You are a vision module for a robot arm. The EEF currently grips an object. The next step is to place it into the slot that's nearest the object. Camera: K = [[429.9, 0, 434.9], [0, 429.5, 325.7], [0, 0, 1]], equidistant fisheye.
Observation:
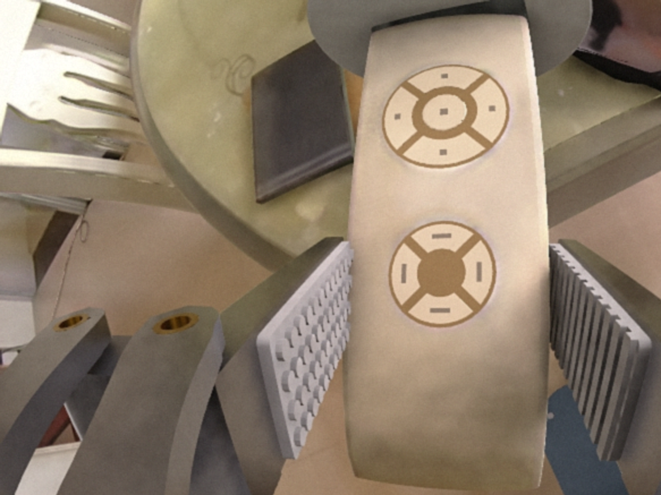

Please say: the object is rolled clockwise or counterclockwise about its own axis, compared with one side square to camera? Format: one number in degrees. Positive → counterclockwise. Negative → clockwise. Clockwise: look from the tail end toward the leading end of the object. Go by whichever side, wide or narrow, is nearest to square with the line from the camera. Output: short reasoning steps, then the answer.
Across its leading end, its midline runs from (393, 36) to (508, 24)
Square to the camera, that would run from (391, 30) to (508, 31)
So it's rolled about 10° counterclockwise
=> 10
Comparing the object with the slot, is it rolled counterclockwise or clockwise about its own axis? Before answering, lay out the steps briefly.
Across its leading end, its midline runs from (393, 36) to (508, 24)
Matched to the slot, that would run from (395, 40) to (507, 19)
So it's rolled about 7° clockwise
=> Clockwise
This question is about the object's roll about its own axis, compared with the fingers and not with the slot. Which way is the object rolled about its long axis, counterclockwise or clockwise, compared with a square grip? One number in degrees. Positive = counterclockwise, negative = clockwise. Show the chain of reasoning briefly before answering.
Across its leading end, its midline runs from (393, 36) to (508, 24)
Square in the fingers, that would run from (391, 30) to (508, 31)
So it's rolled about 10° counterclockwise
=> 10
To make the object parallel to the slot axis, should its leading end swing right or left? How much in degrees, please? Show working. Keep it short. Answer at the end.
Leading end at (449, 29)
50 mm back along its center line: (449, 165)
If it were straight, that would be at (452, 168)
The difference has a component of 2.9 px left
At about 3.75 px/mm, that's 2.9 / 3.75 = 0.8 mm
Its tail end leans asin(0.8 / 50) = 1° that way, so its leading end points right
=> Left, 1 degree
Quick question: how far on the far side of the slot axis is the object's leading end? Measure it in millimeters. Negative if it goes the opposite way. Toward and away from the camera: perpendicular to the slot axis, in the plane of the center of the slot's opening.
-0.3
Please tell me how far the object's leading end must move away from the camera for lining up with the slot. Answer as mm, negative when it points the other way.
0.3
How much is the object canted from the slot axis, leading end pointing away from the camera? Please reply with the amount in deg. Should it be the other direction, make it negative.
2
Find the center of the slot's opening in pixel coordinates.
(450, 24)
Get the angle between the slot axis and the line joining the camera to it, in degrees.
48 degrees
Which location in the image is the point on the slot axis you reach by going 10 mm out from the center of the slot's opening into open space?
(450, 47)
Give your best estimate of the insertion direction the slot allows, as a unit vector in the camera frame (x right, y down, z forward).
[0.00, -1.00, 0.03]
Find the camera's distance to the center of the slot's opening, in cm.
14.6 cm
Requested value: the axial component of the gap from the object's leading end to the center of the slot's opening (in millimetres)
2.1 mm
